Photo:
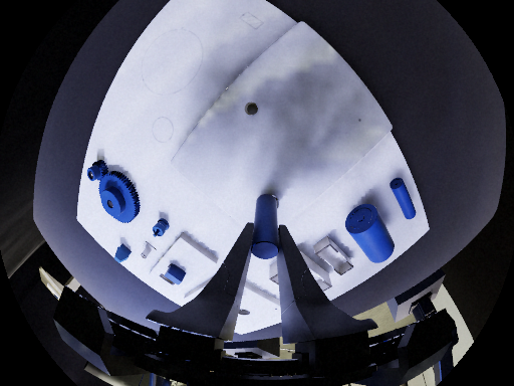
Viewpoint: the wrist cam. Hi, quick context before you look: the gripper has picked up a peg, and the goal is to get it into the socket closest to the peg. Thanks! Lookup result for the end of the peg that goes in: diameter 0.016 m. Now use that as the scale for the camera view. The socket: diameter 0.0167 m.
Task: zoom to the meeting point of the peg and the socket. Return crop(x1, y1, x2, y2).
crop(210, 170, 320, 280)
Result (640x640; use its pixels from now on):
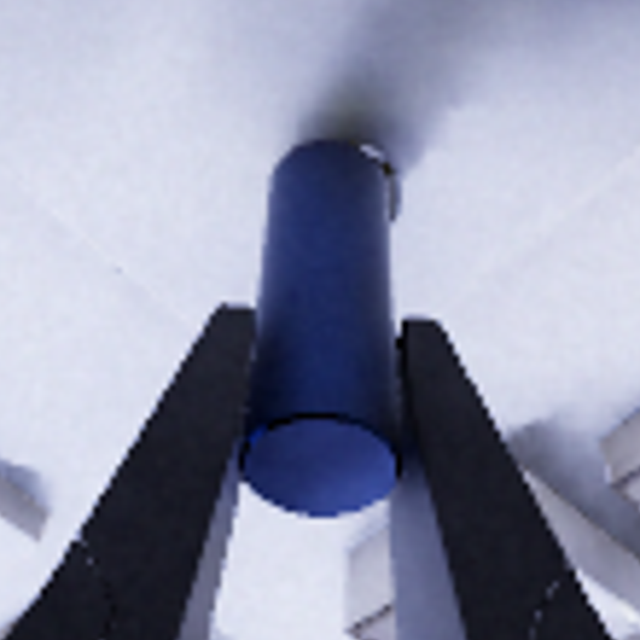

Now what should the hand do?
Tilt the peg's tail end 6° nearer to the camera, pivoting on its leading end. Move the peg 0.2 cm to the right and 0.2 cm further from the camera. Then guide it straight in.
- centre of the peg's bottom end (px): (328, 188)
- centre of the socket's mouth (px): (339, 197)
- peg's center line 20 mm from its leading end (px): (324, 282)
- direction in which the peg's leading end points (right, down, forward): [0.06, -0.52, 0.85]
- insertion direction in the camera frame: [0.07, -0.42, 0.90]
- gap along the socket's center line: 0.2 cm
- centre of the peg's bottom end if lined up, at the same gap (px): (339, 202)
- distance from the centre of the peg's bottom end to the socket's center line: 0.3 cm
